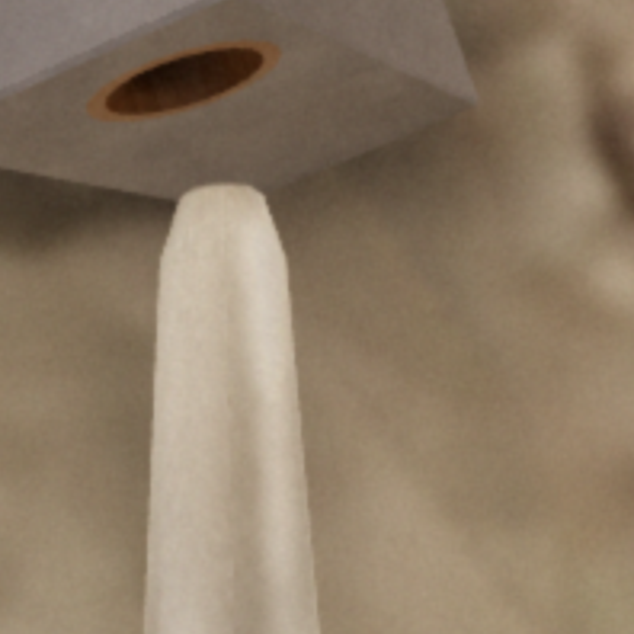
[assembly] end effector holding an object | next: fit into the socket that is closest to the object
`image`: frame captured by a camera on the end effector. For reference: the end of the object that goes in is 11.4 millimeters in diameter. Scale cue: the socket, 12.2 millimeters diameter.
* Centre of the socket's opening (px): (185, 82)
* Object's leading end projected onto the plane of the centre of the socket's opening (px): (191, 94)
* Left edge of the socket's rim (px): (104, 107)
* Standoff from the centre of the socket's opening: 8 mm
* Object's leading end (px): (221, 190)

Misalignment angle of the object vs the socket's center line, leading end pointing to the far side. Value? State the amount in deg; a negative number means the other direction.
0

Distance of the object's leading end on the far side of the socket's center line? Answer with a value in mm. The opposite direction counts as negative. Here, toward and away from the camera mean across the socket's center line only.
4

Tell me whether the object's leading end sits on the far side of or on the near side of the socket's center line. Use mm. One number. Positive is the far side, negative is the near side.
4
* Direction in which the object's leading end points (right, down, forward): [-0.05, -0.96, 0.28]
